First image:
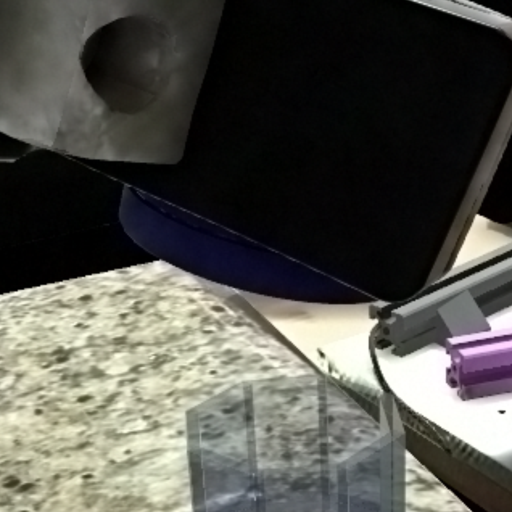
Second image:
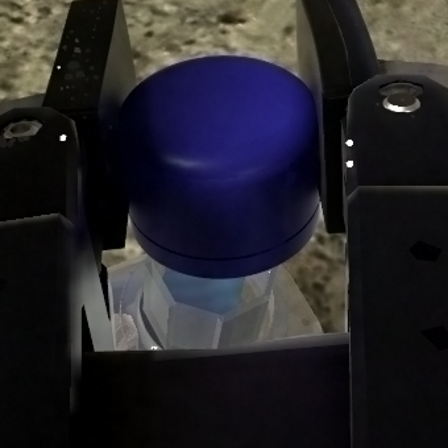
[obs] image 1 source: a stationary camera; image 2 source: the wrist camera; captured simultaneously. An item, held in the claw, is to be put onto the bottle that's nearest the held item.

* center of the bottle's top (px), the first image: (291, 421)
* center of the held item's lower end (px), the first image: (263, 245)
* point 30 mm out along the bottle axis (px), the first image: (278, 136)
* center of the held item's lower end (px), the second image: (225, 209)
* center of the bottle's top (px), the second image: (213, 259)
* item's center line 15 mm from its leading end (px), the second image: (218, 132)
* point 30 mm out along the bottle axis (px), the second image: (231, 156)
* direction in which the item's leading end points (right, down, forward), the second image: [0.06, 0.79, 0.61]
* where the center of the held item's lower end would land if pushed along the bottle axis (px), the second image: (214, 270)
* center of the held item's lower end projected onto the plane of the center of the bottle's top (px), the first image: (273, 419)

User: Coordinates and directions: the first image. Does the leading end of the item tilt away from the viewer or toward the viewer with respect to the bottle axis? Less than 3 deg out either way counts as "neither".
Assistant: neither

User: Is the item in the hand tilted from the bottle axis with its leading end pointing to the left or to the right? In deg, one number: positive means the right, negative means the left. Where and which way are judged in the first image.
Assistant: -17

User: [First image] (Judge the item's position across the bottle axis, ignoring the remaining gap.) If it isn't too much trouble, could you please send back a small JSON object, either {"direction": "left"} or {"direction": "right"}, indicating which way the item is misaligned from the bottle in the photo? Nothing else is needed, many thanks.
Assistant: {"direction": "left"}
